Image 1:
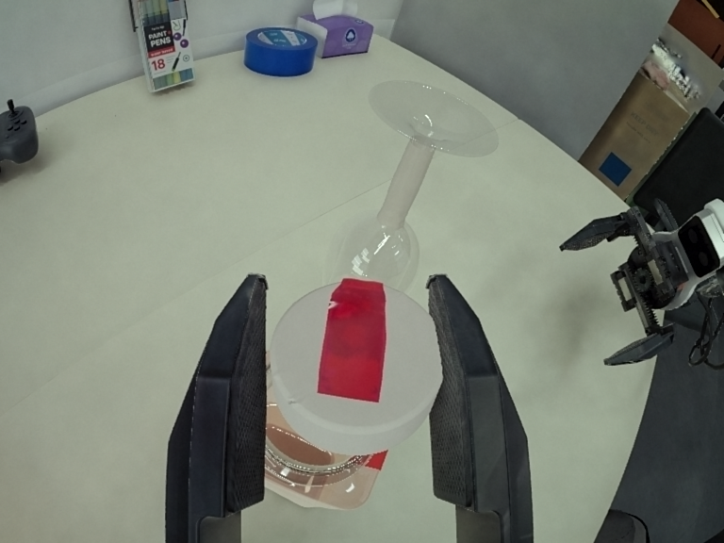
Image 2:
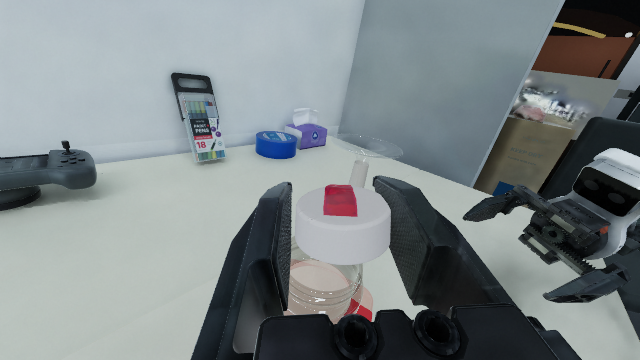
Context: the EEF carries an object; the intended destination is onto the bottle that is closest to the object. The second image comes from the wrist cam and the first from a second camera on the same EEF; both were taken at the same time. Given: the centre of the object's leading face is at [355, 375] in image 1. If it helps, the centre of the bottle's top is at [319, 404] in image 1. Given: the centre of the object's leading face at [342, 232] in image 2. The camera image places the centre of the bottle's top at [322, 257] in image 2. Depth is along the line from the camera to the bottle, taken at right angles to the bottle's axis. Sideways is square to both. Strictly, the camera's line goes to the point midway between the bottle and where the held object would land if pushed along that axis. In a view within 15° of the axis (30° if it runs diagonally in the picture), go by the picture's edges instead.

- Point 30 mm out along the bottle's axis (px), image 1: [341, 361]
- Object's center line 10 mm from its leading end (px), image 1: [357, 356]
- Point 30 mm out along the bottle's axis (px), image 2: [334, 195]
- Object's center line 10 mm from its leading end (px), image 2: [342, 211]
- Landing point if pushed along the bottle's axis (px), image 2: [337, 250]
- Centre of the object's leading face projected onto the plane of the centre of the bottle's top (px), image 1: [347, 388]
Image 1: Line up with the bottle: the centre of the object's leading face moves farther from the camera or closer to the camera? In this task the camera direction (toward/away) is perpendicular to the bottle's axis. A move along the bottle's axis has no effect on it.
Closer
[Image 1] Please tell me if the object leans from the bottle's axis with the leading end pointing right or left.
Right
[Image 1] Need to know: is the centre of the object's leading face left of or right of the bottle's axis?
Right
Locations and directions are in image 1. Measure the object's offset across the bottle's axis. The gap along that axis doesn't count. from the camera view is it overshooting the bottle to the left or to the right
to the right
